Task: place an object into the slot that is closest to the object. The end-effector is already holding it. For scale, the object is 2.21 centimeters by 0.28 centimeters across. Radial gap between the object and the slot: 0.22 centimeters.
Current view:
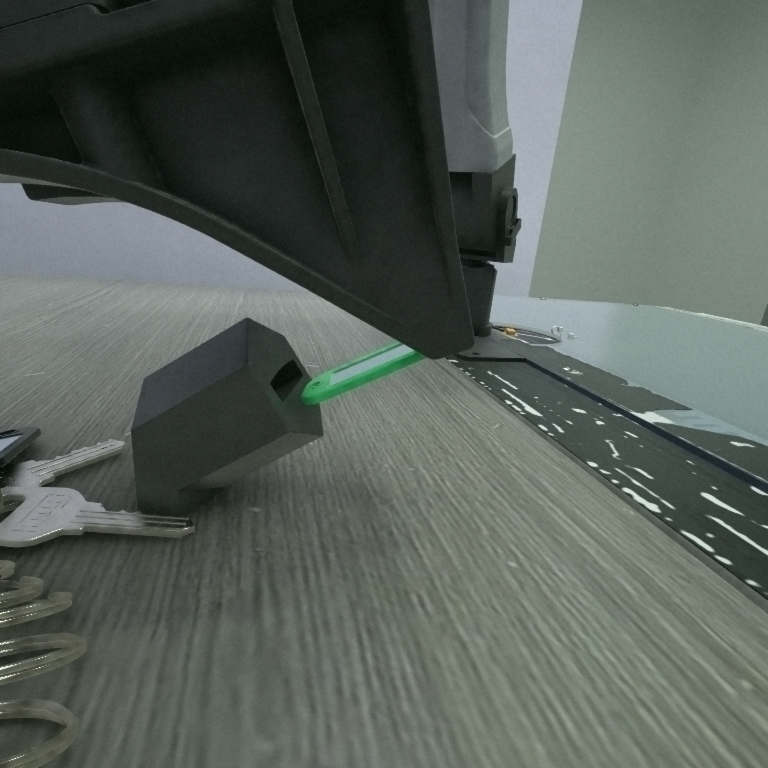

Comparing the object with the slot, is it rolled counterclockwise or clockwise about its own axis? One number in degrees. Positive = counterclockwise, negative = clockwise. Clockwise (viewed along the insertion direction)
2
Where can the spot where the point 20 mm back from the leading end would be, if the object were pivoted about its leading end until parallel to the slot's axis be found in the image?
(363, 362)
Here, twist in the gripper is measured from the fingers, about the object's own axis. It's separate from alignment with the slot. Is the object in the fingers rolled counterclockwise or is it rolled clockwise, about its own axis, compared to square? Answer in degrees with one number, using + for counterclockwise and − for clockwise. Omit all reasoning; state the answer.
-2
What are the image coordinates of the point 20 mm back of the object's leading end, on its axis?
(366, 367)
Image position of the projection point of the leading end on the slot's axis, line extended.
(296, 372)
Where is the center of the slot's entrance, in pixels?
(287, 378)
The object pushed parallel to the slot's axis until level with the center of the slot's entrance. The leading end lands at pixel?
(295, 398)
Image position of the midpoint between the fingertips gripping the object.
(441, 344)
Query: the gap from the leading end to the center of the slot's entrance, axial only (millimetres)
3
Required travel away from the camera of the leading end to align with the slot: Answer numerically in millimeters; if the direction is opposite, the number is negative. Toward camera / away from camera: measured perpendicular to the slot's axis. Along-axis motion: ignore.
3
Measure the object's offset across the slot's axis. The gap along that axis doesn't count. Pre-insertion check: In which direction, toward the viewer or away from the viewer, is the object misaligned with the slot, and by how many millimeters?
Toward the viewer, 3 mm
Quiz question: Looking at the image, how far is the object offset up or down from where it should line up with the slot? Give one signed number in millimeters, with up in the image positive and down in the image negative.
-6 mm
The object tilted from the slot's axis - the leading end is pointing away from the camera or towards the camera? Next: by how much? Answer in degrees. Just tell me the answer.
5° towards
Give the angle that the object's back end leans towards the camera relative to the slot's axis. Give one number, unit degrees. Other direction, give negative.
-5
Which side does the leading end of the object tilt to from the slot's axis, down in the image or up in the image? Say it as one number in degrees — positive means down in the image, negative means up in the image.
-5
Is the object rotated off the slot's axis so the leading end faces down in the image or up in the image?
up
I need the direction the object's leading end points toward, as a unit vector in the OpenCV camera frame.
[-0.92, 0.38, 0.10]
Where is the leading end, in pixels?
(304, 393)
